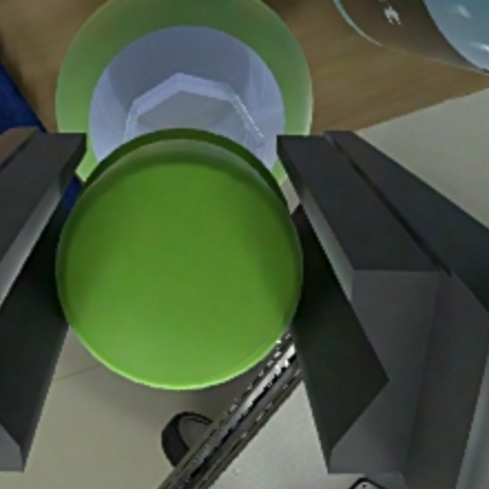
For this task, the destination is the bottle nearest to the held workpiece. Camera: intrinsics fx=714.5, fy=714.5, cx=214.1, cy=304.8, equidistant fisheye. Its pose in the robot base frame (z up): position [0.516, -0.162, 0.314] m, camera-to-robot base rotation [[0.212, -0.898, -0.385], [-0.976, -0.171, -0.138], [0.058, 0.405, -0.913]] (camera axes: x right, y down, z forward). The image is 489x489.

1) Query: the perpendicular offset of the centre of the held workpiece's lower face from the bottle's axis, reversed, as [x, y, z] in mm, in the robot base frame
[7.6, -0.7, 0.0]
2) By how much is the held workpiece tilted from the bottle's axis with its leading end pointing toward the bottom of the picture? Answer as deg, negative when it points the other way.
7
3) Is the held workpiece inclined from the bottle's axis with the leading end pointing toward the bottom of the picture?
Yes
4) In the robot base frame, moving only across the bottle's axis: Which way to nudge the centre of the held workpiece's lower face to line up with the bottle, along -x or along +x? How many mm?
8 mm +x
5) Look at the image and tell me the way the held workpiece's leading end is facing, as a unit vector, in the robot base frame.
[-0.11, -0.05, -0.99]
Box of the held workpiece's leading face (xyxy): [71, 128, 290, 342]
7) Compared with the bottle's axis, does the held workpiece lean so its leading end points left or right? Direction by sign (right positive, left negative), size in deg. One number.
1
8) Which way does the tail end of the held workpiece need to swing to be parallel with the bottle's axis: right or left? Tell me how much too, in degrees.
1 degree right
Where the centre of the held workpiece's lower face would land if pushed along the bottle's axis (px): [179, 195]
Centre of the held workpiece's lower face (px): [181, 238]
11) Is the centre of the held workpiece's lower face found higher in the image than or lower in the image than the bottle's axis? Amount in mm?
7 mm lower
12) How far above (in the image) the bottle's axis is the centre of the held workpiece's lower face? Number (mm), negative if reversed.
-7
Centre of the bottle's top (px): [191, 156]
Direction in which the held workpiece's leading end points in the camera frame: [-0.03, -0.29, 0.96]
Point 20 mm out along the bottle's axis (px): [195, 183]
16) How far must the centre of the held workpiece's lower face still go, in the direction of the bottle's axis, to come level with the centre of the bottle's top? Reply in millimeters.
Unclear when looking along the axis: probably 18 to 32 mm. A look from the side would settle it.
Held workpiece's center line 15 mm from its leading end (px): [179, 262]
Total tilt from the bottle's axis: 7 degrees
